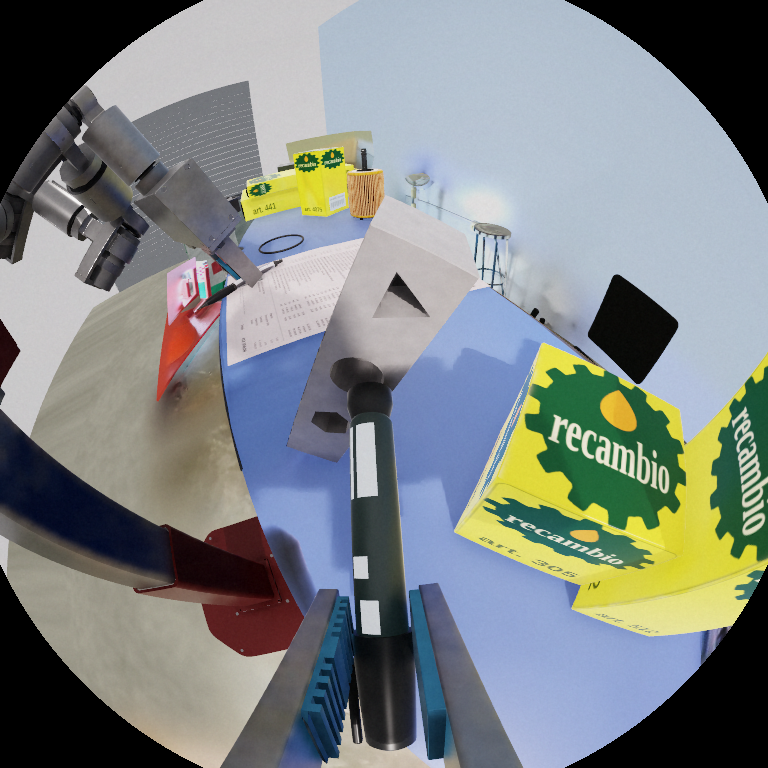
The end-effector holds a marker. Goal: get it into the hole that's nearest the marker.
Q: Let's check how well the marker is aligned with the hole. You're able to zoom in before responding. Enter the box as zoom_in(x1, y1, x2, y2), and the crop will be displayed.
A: zoom_in(210, 280, 460, 530)
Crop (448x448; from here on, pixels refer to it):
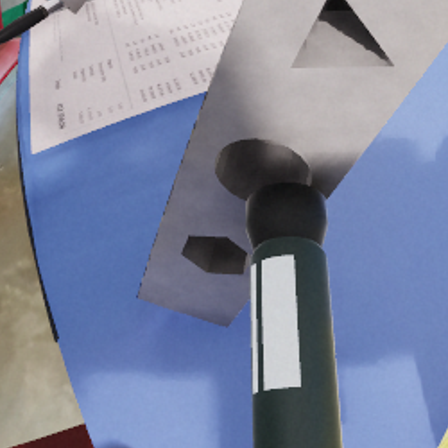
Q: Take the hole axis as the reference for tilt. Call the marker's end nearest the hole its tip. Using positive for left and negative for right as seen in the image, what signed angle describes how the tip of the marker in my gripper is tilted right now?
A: 11°
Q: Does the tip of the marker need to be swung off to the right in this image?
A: Yes.
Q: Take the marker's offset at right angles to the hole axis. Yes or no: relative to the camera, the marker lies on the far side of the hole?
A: Yes
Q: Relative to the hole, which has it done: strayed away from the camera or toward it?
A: away
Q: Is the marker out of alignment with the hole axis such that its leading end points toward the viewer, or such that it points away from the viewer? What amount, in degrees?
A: 4° toward
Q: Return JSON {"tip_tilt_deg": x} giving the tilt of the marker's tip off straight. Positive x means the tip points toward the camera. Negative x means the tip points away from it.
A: {"tip_tilt_deg": 4}
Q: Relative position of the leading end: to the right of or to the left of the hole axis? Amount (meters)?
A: 0.006 m right
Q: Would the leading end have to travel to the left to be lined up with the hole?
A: Yes
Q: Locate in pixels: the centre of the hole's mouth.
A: [262, 174]
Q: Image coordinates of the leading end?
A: [285, 197]
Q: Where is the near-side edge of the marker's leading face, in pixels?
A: [291, 176]
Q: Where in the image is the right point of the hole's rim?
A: [311, 184]
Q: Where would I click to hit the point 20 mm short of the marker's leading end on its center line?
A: [289, 281]
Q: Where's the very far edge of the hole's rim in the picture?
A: [257, 204]
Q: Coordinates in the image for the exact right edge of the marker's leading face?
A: [322, 199]
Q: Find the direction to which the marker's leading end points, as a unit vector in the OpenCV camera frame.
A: [-0.06, -0.82, 0.56]
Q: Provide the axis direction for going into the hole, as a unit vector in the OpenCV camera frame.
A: [0.11, -0.75, 0.65]
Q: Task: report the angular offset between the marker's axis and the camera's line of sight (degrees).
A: 57
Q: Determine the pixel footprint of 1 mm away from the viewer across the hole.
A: 3.0
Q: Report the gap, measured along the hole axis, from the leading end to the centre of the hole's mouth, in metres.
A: 0.001
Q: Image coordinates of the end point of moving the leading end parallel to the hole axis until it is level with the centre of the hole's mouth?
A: [286, 193]
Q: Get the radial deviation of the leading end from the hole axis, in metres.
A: 0.008
